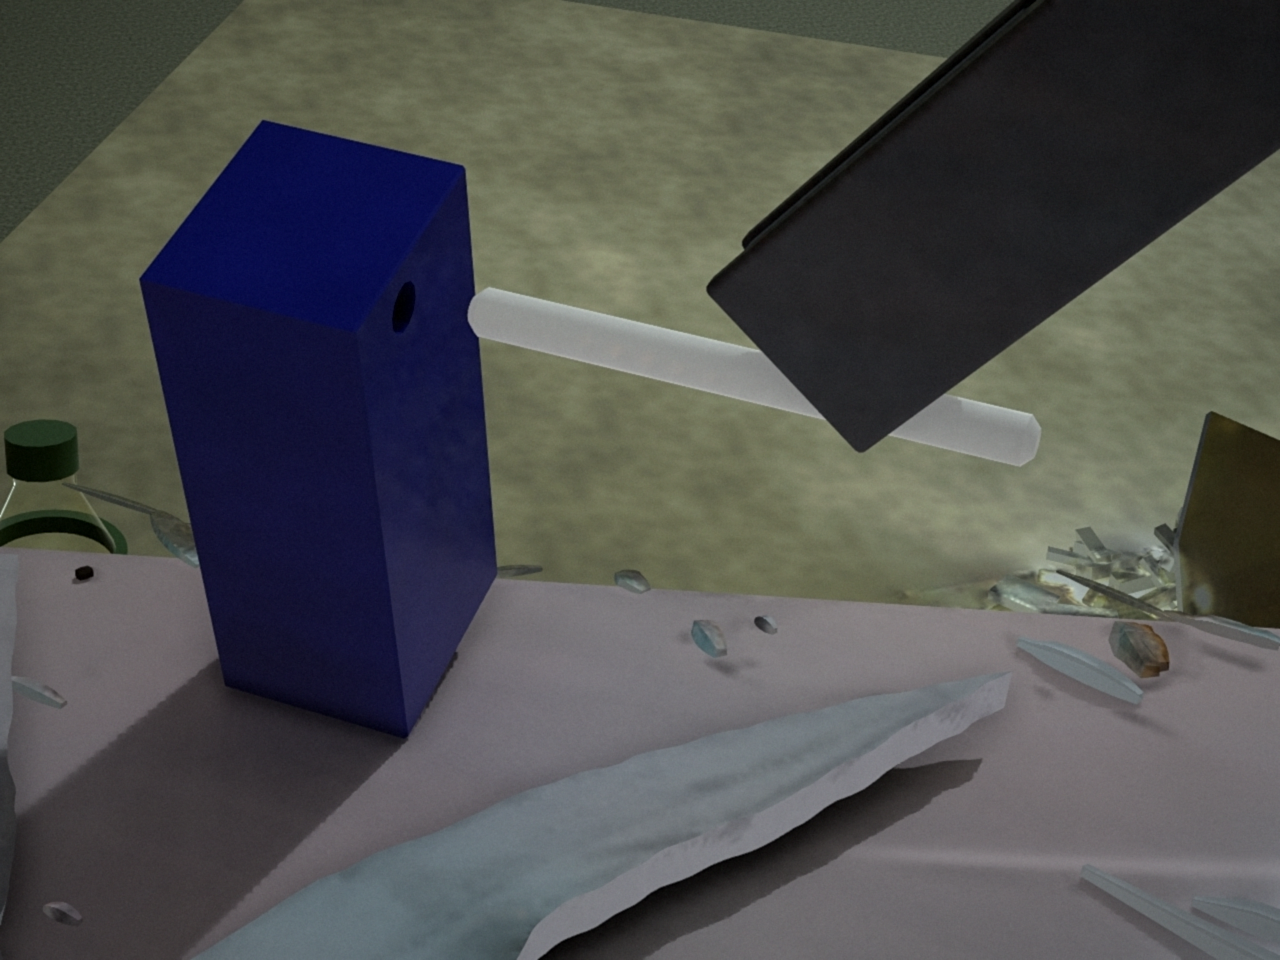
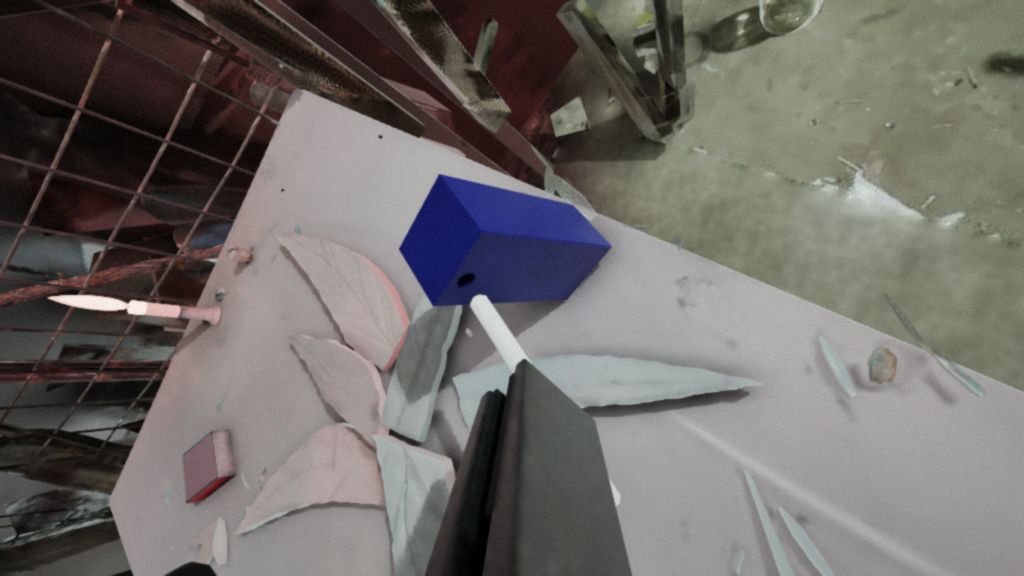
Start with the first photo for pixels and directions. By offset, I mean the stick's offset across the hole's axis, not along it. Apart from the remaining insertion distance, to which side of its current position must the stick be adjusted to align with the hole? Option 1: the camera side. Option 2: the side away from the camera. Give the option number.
2
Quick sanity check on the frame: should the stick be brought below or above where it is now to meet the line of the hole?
Below
